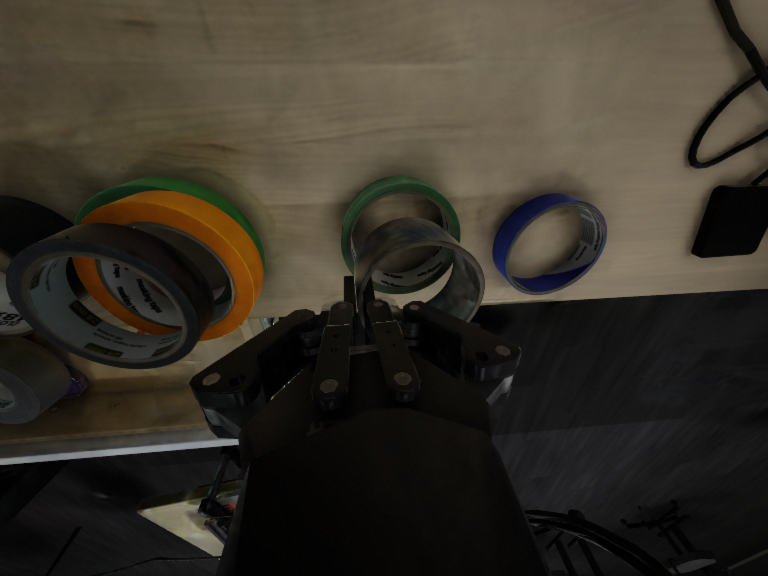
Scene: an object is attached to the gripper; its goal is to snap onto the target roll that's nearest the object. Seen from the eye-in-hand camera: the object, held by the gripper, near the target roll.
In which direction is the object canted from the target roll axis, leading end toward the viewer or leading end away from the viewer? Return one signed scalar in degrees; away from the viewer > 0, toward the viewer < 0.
1

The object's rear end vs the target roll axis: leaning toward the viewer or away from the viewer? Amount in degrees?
1° toward

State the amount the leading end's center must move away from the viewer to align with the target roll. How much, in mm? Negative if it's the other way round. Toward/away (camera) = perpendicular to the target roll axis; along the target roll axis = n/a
-16

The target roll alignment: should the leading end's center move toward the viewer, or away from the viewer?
toward

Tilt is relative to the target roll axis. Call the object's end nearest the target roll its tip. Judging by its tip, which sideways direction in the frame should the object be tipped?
Right

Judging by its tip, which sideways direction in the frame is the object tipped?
Left
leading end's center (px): (405, 268)
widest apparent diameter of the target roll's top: 122 px
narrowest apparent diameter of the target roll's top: 110 px
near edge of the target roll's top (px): (382, 186)
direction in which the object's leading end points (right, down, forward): [-0.14, -0.49, 0.86]
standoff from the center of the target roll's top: 7 mm
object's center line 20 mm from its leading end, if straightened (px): (409, 281)
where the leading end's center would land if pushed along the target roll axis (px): (403, 264)
